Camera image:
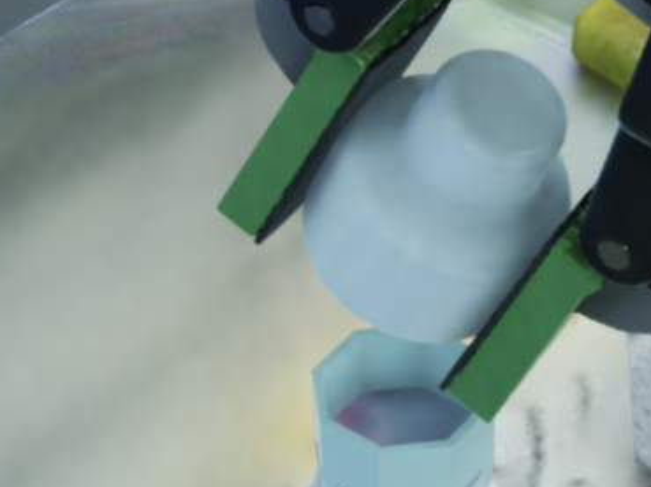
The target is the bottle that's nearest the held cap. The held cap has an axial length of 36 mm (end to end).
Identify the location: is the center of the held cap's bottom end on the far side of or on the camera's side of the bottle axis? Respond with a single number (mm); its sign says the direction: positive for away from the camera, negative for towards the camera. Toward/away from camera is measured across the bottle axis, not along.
3.2

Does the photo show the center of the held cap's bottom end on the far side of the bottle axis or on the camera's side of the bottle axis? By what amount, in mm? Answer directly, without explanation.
3.2 mm to the far side

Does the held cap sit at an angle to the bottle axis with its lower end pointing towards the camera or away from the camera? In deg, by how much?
16° away

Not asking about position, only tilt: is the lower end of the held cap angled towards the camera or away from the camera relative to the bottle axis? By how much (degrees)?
16° away

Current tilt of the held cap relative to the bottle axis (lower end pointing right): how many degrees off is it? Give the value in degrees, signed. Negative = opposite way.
-19
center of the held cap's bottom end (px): (412,243)
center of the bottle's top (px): (402,385)
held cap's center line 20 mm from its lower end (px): (460,169)
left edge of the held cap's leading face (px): (299,223)
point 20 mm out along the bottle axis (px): (402,291)
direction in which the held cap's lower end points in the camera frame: [-0.25, 0.48, 0.84]
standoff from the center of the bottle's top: 26.7 mm
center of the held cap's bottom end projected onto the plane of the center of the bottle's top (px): (412,370)
